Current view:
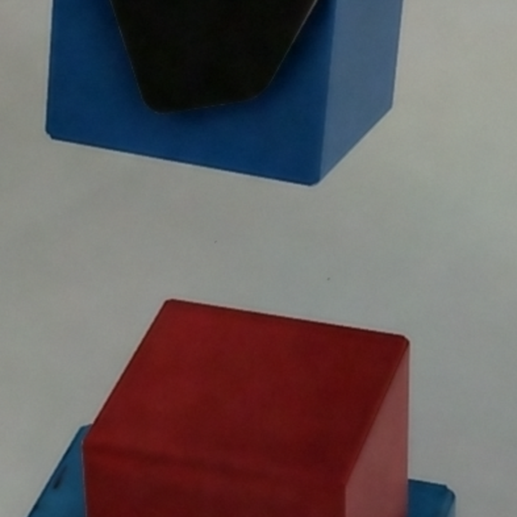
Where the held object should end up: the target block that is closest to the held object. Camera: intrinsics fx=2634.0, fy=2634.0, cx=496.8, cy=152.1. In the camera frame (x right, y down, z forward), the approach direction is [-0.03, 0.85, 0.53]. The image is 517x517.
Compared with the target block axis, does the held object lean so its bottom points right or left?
Left
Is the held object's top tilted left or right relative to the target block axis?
Right
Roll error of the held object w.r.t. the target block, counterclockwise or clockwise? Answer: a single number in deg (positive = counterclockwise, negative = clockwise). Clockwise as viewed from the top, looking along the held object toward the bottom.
-1
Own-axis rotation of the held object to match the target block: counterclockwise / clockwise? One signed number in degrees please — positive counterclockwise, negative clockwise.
+1
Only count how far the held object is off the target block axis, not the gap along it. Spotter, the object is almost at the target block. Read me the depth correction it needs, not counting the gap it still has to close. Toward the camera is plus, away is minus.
+0.8 mm
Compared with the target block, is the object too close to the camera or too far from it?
Too far
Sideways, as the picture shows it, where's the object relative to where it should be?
Too far left
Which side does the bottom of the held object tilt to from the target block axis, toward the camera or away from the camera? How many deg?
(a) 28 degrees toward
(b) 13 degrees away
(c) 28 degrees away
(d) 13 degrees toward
d
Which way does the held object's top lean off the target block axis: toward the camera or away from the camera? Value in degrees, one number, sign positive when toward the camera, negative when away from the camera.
-13
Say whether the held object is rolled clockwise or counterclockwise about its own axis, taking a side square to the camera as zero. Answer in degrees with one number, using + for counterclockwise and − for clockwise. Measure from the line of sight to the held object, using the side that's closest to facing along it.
-17
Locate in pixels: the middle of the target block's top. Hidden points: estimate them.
(250, 385)
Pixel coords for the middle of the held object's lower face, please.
(224, 125)
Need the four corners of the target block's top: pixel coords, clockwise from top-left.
(165, 293), (412, 333), (344, 487), (76, 441)
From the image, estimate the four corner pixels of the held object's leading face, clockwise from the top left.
(41, 140), (142, 67), (394, 110), (317, 190)
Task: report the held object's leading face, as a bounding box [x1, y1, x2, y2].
[41, 67, 394, 190]
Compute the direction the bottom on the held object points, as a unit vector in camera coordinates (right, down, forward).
[-0.11, 0.94, 0.31]
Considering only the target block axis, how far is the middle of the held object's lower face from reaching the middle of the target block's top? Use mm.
33.7 mm
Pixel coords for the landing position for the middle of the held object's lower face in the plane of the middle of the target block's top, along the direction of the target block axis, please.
(233, 382)
